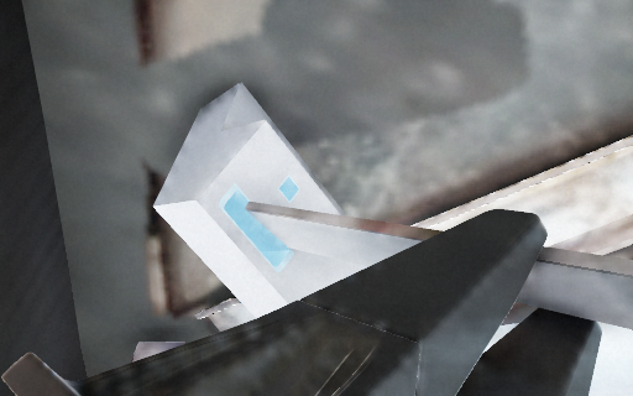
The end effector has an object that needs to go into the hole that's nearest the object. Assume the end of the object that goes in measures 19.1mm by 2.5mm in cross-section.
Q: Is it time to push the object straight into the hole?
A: No. Swing the object's rear end 9.2° up in the image and 3.2° away from the camera, pivoting on its leading end. Twist it 10.9° clockwise, as seen from its rear end. Then guide it straight in.
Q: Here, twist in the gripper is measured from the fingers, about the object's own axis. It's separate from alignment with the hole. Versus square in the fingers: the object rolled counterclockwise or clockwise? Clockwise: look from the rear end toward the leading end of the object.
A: Counterclockwise
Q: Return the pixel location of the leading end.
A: [267, 225]
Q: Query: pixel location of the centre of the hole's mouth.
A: [257, 229]
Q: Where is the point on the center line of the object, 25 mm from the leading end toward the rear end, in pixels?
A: [325, 237]
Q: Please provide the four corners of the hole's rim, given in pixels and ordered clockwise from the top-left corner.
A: [237, 188], [290, 250], [276, 269], [222, 207]
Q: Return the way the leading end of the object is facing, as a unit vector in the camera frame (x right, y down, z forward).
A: [-0.59, -0.08, 0.80]
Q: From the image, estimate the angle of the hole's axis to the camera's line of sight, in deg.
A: 34.6
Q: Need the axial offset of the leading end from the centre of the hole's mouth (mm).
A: 7
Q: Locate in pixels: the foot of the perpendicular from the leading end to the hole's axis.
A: [272, 228]
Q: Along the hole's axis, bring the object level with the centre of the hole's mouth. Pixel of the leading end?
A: [252, 226]
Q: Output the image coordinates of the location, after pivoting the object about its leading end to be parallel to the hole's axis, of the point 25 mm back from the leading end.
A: [329, 219]
